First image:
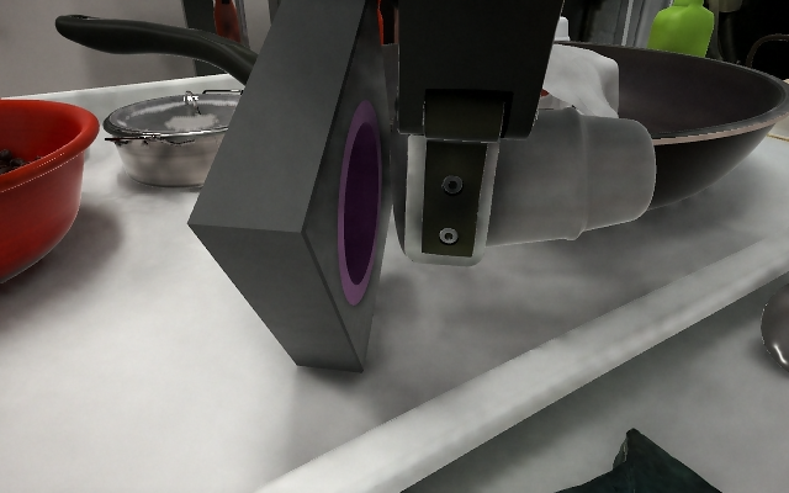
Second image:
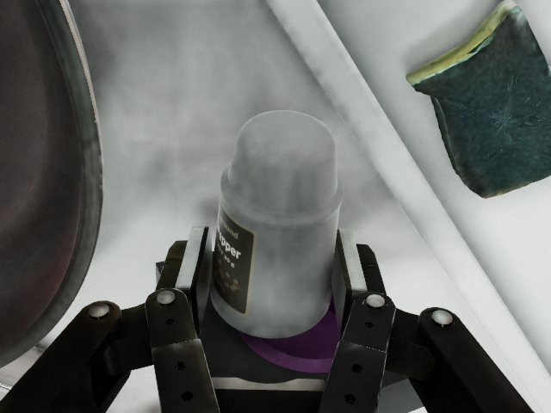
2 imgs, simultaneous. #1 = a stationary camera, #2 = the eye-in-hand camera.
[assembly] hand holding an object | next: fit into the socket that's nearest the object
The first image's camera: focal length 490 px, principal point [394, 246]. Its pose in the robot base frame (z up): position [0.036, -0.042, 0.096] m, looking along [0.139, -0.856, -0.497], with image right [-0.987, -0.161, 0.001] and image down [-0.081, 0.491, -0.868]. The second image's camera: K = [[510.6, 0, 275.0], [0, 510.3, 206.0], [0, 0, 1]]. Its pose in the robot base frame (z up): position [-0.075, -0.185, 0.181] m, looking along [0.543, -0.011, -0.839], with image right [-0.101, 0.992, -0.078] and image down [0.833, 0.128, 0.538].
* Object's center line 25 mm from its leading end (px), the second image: [275, 241]
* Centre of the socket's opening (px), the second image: [306, 310]
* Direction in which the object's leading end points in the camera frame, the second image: [-0.08, 0.76, 0.65]
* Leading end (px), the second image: [270, 287]
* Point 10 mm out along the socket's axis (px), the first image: [397, 207]
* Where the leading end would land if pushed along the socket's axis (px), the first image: [373, 183]
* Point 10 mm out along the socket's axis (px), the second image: [310, 291]
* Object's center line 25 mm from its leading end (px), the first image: [484, 180]
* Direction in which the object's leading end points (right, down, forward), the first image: [-0.98, 0.04, 0.19]
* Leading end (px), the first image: [404, 185]
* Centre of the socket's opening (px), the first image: [363, 204]
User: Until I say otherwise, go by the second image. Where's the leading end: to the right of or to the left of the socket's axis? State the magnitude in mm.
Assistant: 15.1 mm left
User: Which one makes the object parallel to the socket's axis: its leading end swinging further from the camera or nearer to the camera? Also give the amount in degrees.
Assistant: 8 degrees nearer
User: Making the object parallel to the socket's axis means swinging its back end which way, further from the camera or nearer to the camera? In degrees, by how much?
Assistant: 8 degrees further
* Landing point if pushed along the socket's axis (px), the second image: [268, 307]
